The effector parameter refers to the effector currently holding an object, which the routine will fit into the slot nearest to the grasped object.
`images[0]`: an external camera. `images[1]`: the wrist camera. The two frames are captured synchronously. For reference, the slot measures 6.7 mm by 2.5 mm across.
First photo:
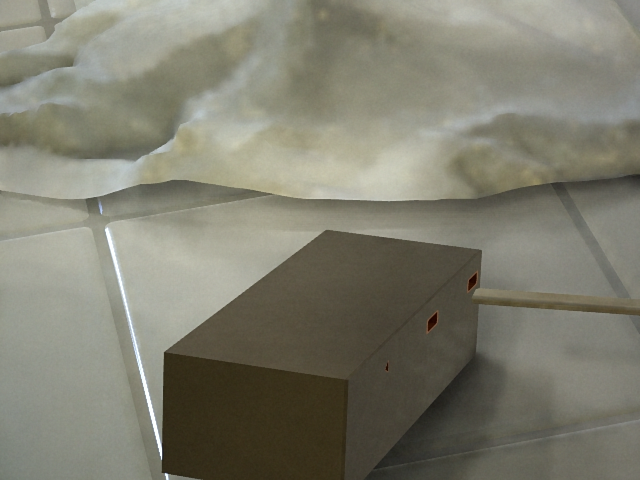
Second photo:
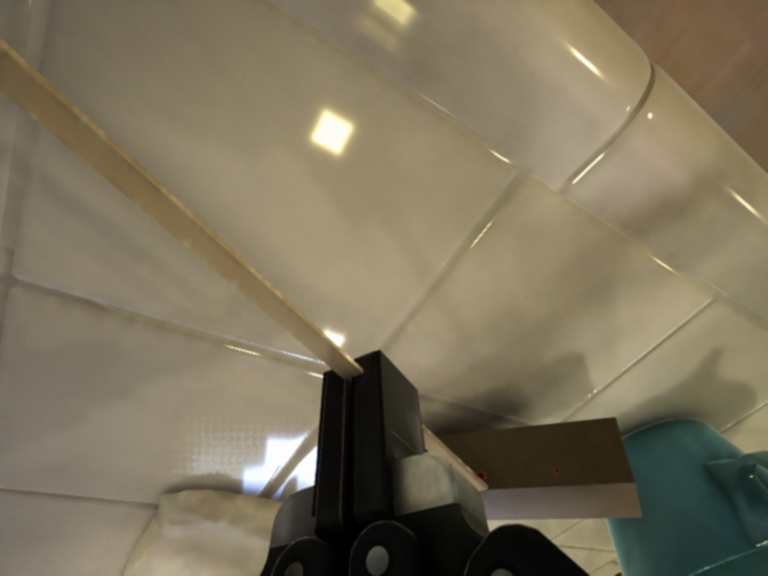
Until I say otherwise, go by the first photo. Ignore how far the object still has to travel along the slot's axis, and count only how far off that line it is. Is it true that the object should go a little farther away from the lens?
Yes
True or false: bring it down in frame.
True
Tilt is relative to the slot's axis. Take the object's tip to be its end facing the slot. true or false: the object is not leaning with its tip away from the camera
true
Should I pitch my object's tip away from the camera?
Yes.
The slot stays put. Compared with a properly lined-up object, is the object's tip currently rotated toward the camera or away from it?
The tip is rotated 2° toward the camera.
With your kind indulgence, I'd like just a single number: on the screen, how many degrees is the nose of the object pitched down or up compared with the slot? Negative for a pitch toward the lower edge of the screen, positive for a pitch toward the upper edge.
-4°
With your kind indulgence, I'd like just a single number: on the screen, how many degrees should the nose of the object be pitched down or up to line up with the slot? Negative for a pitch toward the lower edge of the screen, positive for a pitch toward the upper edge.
+4°
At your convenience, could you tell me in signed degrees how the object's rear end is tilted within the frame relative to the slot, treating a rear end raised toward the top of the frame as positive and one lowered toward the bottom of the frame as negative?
+4°
